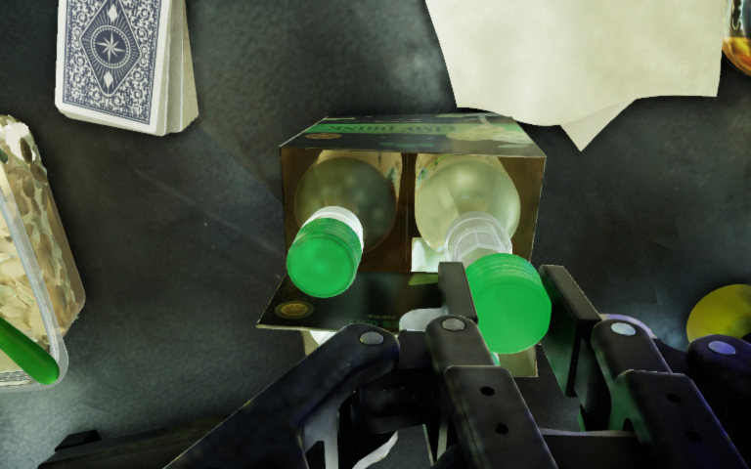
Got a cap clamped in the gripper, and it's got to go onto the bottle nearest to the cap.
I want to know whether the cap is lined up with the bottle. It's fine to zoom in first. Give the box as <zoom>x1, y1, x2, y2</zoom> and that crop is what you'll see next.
<zoom>390, 170, 570, 350</zoom>
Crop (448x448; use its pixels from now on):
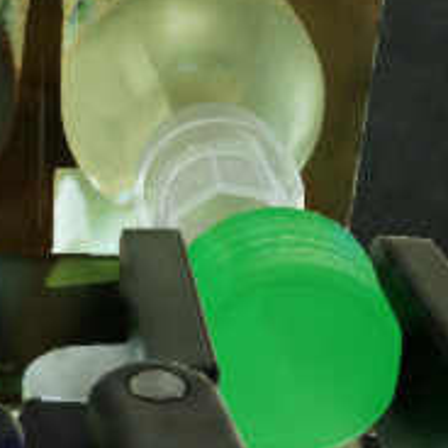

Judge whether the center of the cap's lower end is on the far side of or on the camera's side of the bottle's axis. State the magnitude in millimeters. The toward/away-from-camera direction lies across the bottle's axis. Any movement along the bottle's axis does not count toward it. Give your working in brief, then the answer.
Leading end at x=268, y=294, bottle at x=230, y=249
Gap along the axis ≈ 21.6 mm
Pushed straight on, it lands at x=247, y=226
Its miss has a component of 17.9 px towards the camera
Scale that way ≈ 6.62 px/mm
Offset = 17.9 / 6.62 = 2.7 mm
Final answer: 2.7 mm to the camera's side

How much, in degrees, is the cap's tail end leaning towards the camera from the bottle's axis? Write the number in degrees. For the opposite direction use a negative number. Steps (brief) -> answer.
If it were straight, the cap would be seen about 27° from end-on
It's seen about 29° from end-on
Its tail end leans 29 - 27 = 2° away from the camera, so its leading end points towards the camera
Final answer: -2
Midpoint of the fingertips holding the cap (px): x=267, y=301
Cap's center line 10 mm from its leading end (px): x=281, y=334
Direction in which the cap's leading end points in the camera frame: [0.05, -0.37, 0.93]
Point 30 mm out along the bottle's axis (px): x=258, y=352
